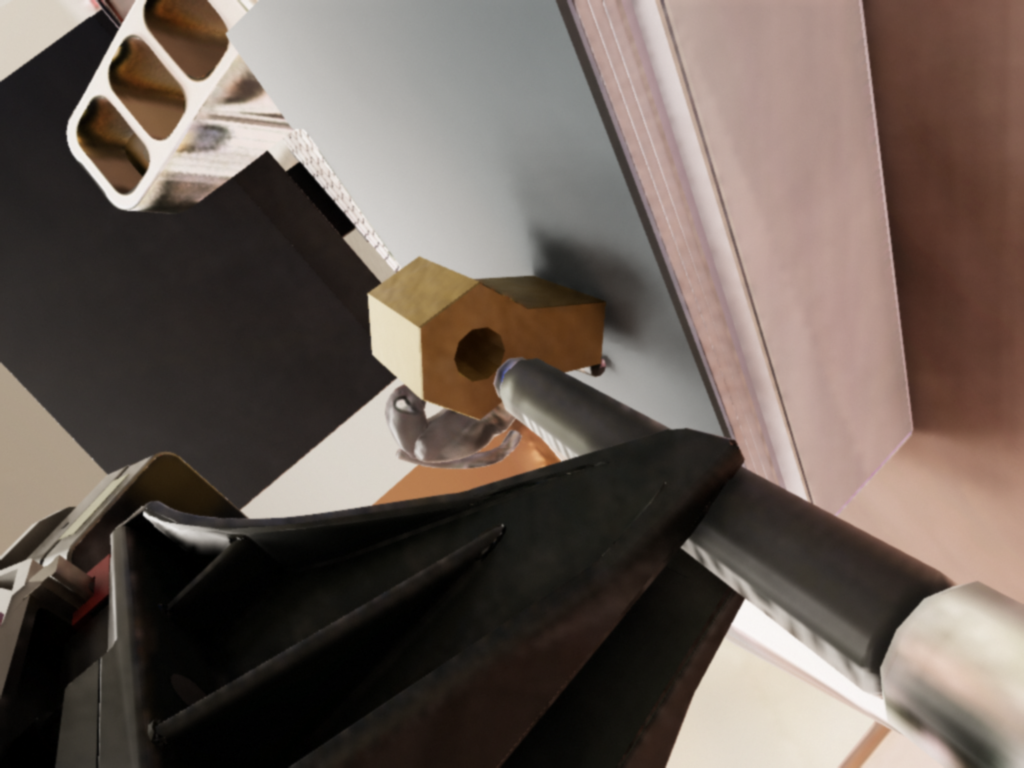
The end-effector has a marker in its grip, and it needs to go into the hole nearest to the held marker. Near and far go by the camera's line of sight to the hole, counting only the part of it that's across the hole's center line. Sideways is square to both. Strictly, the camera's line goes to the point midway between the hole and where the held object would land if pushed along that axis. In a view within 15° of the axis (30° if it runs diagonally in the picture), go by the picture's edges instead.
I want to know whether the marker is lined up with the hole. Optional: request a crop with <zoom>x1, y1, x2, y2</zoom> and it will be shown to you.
<zoom>420, 240, 710, 530</zoom>
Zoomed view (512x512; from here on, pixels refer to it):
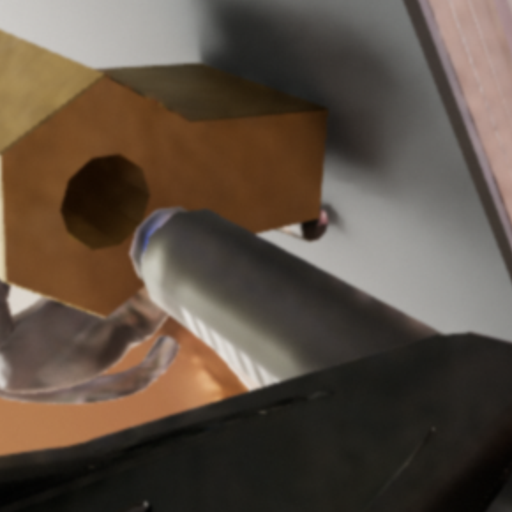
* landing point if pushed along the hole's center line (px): [91, 197]
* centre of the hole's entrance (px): [106, 202]

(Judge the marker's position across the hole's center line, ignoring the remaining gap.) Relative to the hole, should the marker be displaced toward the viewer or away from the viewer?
Away from the viewer

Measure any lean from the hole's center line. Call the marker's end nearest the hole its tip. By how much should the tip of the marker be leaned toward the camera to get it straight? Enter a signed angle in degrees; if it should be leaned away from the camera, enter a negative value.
9°

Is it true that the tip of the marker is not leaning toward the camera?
Yes
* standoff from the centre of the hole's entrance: 24.0 mm
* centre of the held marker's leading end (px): [166, 245]
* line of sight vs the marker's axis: 29°
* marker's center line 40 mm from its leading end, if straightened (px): [340, 356]
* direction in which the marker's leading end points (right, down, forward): [-0.40, -0.27, 0.88]
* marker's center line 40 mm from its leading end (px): [307, 337]
